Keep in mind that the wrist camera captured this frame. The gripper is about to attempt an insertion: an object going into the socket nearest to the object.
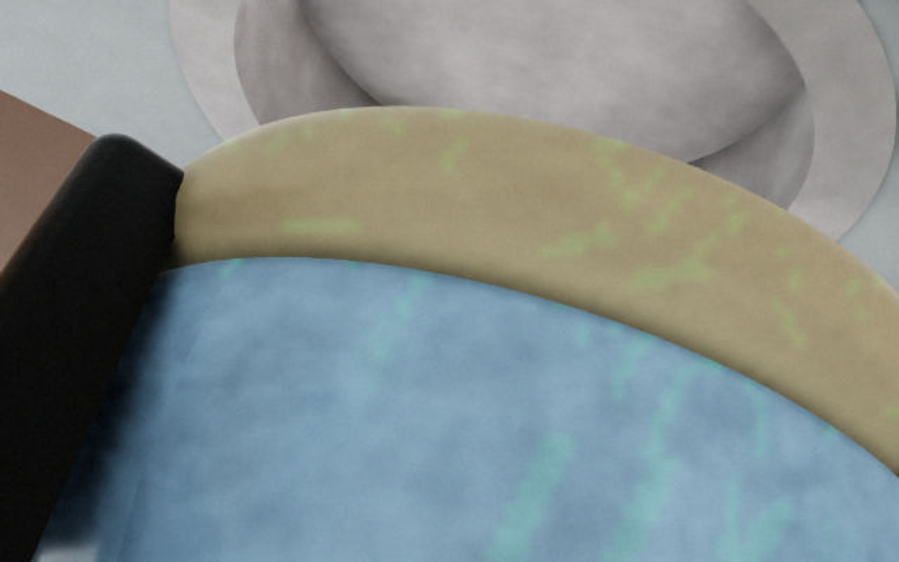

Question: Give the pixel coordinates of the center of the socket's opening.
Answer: (508, 136)
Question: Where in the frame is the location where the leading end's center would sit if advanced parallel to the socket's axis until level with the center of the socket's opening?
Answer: (601, 47)
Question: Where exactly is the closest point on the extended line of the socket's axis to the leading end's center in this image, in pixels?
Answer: (429, 425)
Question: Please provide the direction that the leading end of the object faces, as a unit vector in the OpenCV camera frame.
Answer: [0.29, -0.80, 0.53]
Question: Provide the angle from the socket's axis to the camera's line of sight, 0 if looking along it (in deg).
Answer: 54
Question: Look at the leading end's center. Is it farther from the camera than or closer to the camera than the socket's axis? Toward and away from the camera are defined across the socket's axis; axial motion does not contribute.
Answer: Closer
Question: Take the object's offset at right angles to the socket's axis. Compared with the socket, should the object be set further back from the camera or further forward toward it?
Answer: Further back
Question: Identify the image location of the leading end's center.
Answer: (524, 379)
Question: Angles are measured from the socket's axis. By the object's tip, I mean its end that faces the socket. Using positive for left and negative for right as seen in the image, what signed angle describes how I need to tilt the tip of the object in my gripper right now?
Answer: 3°
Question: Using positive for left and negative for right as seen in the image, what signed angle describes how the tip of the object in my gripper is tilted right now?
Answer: -3°
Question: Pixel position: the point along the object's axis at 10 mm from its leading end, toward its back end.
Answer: (491, 492)
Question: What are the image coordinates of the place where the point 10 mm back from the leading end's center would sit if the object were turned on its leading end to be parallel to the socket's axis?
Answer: (497, 497)
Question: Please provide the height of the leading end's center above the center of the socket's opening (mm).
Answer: 36.3
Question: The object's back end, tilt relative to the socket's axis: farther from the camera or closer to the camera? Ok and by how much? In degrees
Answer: 5 deg closer
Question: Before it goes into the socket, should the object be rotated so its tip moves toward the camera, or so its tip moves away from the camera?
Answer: It should be rotated so its tip moves toward the camera.
